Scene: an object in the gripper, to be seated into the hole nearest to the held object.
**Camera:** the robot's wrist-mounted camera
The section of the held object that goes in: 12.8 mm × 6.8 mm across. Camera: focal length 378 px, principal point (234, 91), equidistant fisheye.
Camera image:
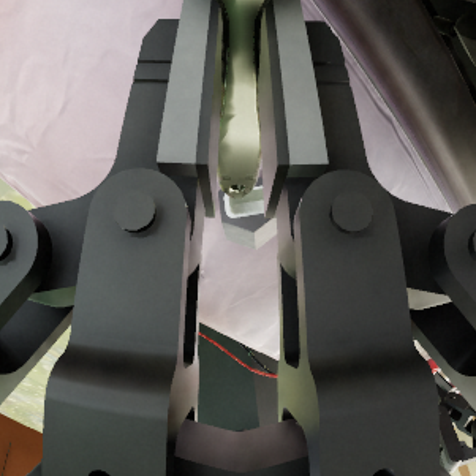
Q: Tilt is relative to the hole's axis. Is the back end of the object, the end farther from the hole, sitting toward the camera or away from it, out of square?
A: Toward the camera
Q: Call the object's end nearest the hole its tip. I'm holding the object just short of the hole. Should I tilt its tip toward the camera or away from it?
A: Toward the camera.
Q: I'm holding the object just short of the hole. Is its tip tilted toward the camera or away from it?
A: Away from the camera.
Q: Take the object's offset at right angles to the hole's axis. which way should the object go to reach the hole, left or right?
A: right
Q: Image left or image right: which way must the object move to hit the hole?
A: Image right
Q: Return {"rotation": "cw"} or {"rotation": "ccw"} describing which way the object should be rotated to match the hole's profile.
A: {"rotation": "ccw"}
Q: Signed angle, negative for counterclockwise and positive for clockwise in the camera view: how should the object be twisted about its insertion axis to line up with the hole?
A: -7°
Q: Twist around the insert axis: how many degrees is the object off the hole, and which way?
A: 7°, clockwise
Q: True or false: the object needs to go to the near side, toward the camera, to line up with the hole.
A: False
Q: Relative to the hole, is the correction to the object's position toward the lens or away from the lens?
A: Away from the lens
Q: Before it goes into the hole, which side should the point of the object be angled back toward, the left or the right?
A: It should be angled back toward the right.
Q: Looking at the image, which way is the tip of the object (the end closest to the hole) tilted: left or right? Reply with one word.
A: left
